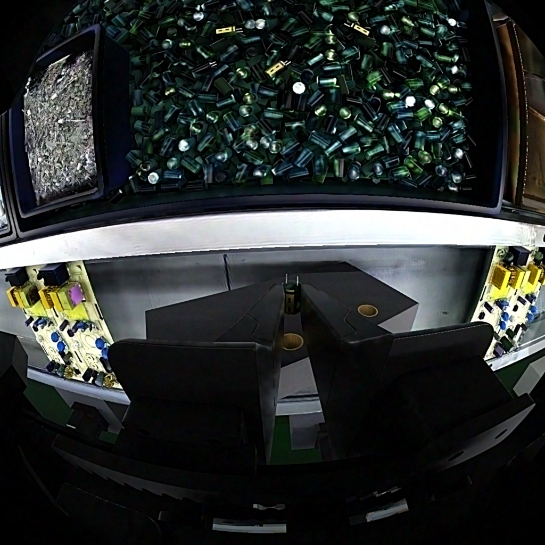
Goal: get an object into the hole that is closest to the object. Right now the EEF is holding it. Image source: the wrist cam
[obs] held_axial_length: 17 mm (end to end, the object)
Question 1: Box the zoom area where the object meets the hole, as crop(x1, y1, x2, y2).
crop(230, 260, 360, 390)
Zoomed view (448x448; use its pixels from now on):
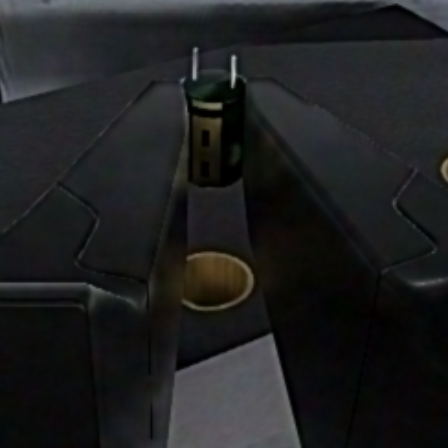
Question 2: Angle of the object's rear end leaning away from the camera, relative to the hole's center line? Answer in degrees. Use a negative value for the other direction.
0
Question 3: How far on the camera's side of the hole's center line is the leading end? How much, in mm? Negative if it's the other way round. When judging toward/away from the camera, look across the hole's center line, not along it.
+4
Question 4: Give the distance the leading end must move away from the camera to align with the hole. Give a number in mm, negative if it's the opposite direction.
+4
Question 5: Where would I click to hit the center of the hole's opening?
(210, 280)
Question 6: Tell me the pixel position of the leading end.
(212, 172)
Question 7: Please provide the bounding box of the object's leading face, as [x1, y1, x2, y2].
[180, 155, 244, 191]
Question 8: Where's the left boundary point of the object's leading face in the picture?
(179, 172)
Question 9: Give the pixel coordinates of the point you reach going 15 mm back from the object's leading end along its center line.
(214, 70)
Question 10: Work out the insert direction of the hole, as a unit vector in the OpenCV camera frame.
[0.03, 0.90, 0.44]
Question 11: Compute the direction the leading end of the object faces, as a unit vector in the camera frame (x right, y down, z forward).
[0.02, 0.90, 0.43]
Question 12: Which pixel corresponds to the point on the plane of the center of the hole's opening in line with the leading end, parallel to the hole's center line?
(209, 300)
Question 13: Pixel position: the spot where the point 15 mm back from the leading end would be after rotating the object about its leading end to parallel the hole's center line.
(213, 70)
